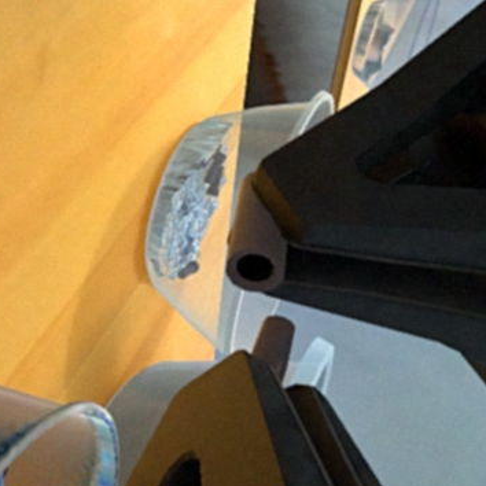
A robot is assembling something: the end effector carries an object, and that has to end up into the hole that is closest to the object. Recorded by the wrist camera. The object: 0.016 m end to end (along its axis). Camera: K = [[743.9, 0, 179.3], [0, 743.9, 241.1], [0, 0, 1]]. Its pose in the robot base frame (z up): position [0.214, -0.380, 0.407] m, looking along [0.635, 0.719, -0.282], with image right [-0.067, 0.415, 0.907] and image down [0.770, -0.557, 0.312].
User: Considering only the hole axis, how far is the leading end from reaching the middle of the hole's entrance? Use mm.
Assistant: 7.2 mm
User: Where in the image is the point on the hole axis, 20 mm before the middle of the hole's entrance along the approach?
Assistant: [239, 377]
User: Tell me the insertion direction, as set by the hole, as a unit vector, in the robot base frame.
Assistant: [0.00, 0.97, -0.25]
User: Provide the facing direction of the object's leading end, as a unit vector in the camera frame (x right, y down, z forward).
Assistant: [0.31, -0.70, 0.64]
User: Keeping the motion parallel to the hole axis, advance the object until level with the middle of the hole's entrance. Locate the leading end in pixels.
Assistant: [282, 290]
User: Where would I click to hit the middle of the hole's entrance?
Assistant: [254, 270]
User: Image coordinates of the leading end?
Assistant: [279, 325]
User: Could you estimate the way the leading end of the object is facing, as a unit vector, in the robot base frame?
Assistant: [-0.15, 0.98, -0.12]
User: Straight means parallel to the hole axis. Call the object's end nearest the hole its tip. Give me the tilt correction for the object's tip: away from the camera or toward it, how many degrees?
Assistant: Away from the camera, 8°
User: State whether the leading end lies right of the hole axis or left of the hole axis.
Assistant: Right
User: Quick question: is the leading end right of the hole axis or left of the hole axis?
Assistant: Right
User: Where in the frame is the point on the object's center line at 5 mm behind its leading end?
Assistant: [270, 354]
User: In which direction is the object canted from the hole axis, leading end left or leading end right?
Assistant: Right
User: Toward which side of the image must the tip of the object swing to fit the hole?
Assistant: Left
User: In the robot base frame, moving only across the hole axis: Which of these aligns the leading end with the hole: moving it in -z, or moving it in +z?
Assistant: -z
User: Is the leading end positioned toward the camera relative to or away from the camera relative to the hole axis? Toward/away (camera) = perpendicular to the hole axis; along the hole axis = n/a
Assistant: Away
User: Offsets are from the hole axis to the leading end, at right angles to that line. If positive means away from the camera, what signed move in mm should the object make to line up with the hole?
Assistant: -3.1 mm
